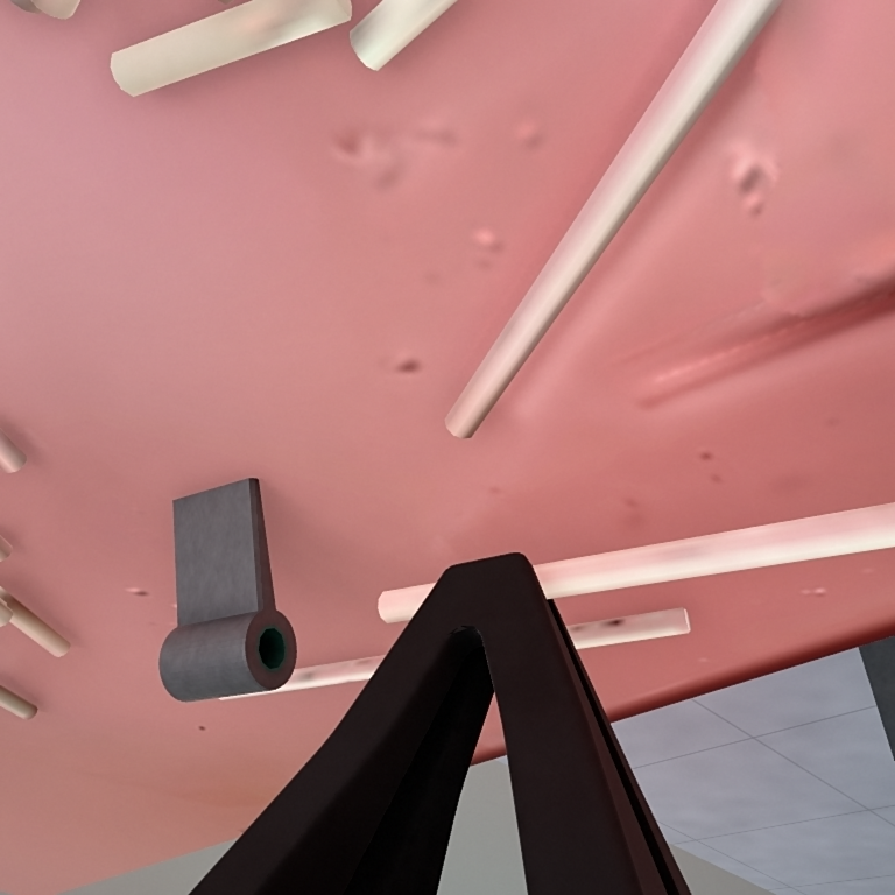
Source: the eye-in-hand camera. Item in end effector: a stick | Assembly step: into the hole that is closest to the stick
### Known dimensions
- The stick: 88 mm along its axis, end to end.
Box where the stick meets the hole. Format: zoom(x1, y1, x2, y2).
zoom(230, 470, 500, 740)
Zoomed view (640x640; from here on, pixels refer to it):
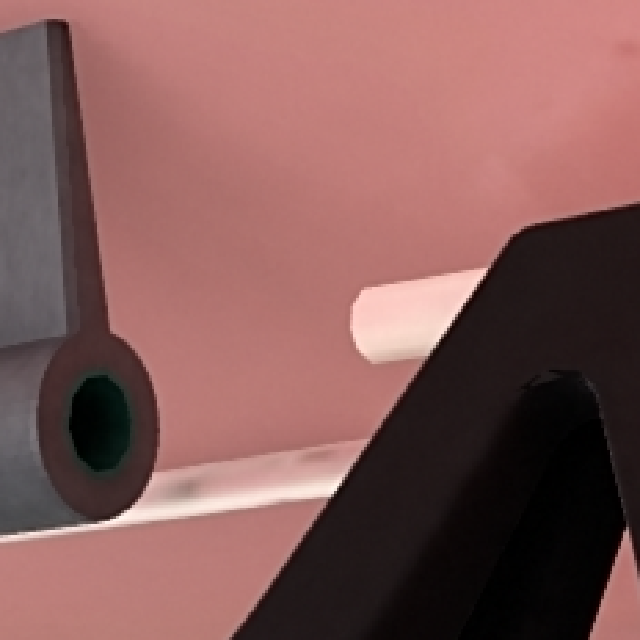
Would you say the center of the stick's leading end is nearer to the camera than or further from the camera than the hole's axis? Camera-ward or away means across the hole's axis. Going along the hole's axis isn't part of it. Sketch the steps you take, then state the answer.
Leading end at (369, 326), hole at (100, 422)
Gap along the axis ≈ 24.3 mm
Pushed straight in, it lands at (113, 373)
Its miss has a component of 18.2 px further from the camera
Scale that way ≈ 8.22 px/mm
Offset = 18.2 / 8.22 = 2.2 mm
So: Further
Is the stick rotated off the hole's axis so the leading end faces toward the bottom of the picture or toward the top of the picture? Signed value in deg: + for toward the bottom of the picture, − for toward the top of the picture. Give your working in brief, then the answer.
Leading end at (369, 326)
10 mm back along its center line: (484, 307)
If it were straight, that would be at (486, 305)
The difference has a component of 2.2 px toward the bottom of the picture
At about 14.02 px/mm, that's 2.2 / 14.02 = 0.2 mm
Its tail end leans asin(0.2 / 10) = 1° that way, so its leading end points toward the top of the picture
So: -1
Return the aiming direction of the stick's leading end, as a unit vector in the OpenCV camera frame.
[-0.87, 0.23, 0.43]
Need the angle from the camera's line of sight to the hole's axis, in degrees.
50°
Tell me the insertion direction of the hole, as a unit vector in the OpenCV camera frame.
[-0.89, 0.24, 0.39]
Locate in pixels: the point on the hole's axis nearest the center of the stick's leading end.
(361, 379)
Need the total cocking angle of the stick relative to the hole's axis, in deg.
2°
